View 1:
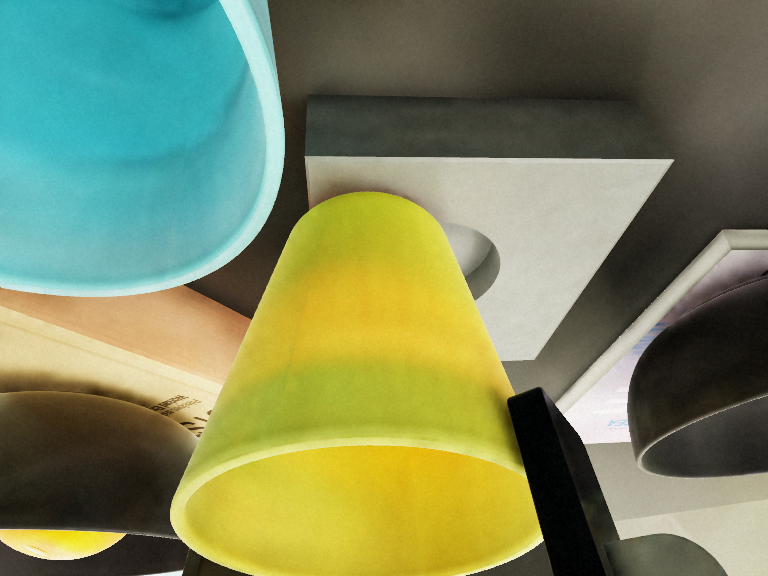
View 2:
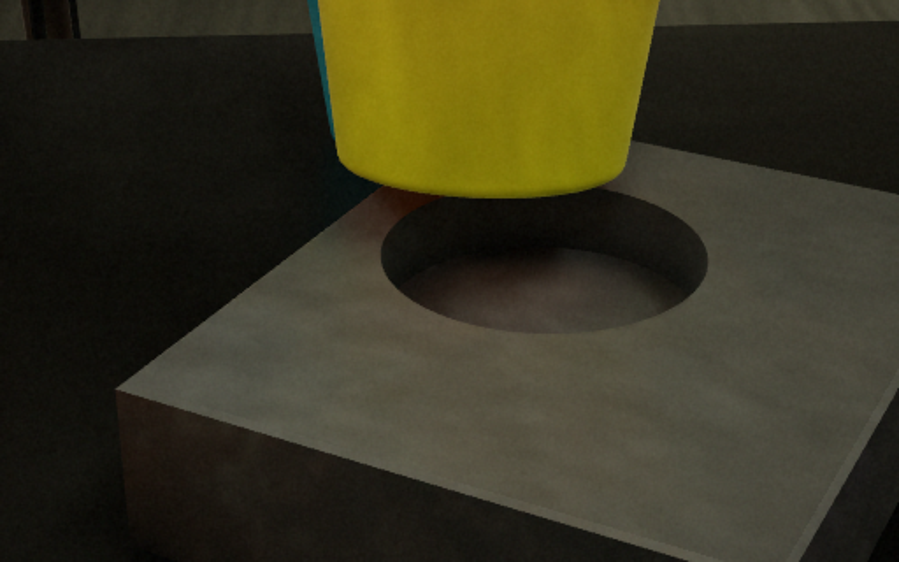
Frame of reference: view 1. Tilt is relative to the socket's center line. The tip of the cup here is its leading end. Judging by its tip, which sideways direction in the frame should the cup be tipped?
Left
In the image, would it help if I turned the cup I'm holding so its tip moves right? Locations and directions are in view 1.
No
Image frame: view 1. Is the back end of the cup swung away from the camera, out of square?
No
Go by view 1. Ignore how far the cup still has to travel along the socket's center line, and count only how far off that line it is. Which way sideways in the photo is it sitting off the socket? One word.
left
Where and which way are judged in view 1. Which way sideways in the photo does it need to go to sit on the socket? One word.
right
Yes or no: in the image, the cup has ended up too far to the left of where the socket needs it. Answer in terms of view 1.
Yes
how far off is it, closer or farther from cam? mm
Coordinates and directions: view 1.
closer, 20.6 mm
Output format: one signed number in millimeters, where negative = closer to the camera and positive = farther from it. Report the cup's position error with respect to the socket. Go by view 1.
-20.6
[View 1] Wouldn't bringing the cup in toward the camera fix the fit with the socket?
No
